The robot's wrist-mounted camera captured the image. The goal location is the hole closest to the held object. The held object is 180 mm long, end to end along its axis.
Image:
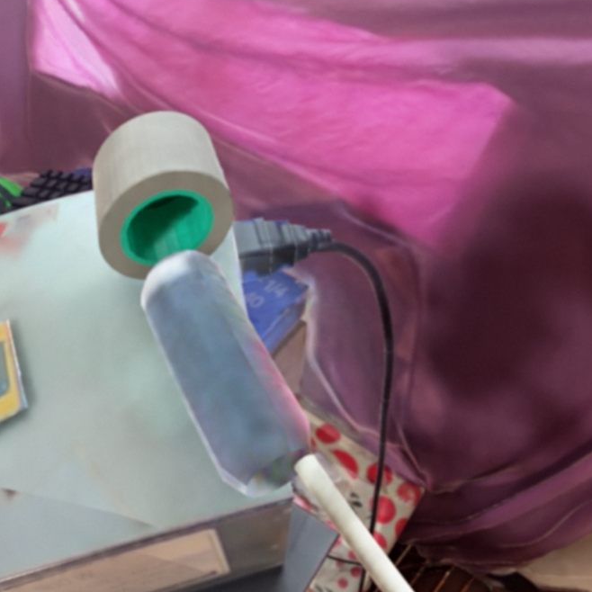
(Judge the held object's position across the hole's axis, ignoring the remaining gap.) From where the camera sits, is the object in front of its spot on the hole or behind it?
behind
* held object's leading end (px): (175, 276)
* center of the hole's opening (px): (167, 229)
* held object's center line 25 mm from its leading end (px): (209, 340)
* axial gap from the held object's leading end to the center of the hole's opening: 13.9 mm
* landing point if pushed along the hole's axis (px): (167, 242)
